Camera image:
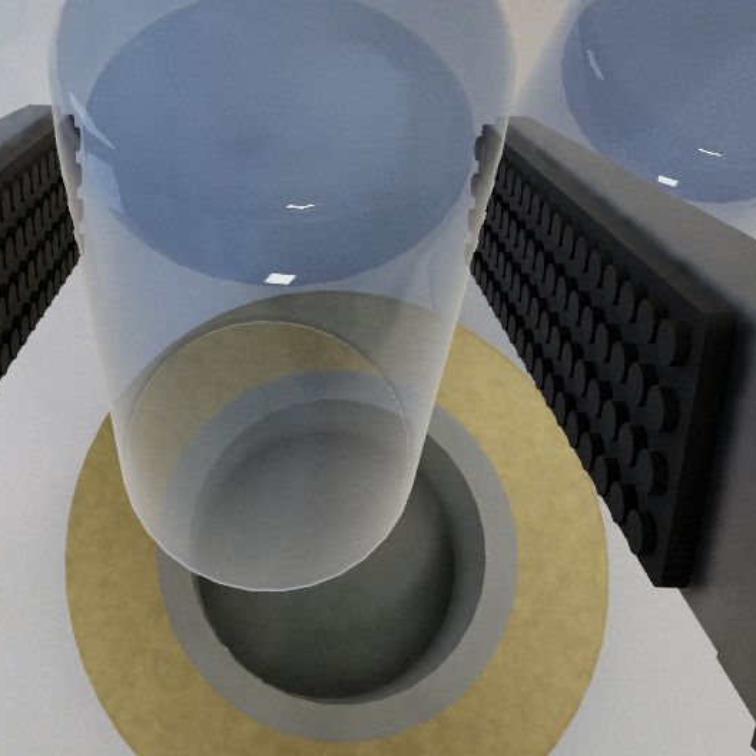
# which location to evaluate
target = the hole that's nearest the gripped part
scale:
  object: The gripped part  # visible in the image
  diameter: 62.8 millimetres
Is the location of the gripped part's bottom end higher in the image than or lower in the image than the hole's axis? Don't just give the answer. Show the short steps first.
Leading end at (268, 445), hole at (337, 544)
Gap along the axis ≈ 8.3 mm
Pushed straight in, it lands at (267, 453)
Its miss has a component of 90.8 px up in the image
Scale that way ≈ 4.6 px/mm
Offset = 90.8 / 4.6 = 19.7 mm
So: higher
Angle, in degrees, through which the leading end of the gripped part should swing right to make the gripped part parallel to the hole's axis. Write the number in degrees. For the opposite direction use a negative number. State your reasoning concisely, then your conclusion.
Leading end at (268, 445)
50 mm back along its center line: (271, 333)
If it were straight, that would be at (273, 385)
The difference has a component of 1.2 px left
At about 5.88 px/mm, that's 1.2 / 5.88 = 0.2 mm
Its top leans asin(0.2 / 50) = 0° that way
So: 0
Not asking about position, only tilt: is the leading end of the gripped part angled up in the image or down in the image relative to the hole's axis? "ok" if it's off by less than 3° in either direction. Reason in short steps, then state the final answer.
Leading end at (268, 445)
50 mm back along its center line: (271, 333)
If it were straight, that would be at (273, 385)
The difference has a component of 53.6 px up in the image
At about 5.66 px/mm, that's 53.6 / 5.66 = 9.5 mm
Its top leans asin(9.5 / 50) = 11° that way, so its leading end points down in the image
So: down
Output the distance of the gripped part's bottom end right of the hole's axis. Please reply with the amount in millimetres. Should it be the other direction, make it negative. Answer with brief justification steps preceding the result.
Leading end at (268, 445), hole at (337, 544)
Gap along the axis ≈ 8.3 mm
Pushed straight in, it lands at (267, 453)
Its miss has a component of 68.2 px left
Scale that way ≈ 4.55 px/mm
Offset = 68.2 / 4.55 = 15.0 mm
So: -15.0
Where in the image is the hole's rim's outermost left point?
(188, 544)
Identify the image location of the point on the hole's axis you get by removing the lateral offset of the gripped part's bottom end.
(340, 539)
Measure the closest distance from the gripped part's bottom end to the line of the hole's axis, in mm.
24.8 mm
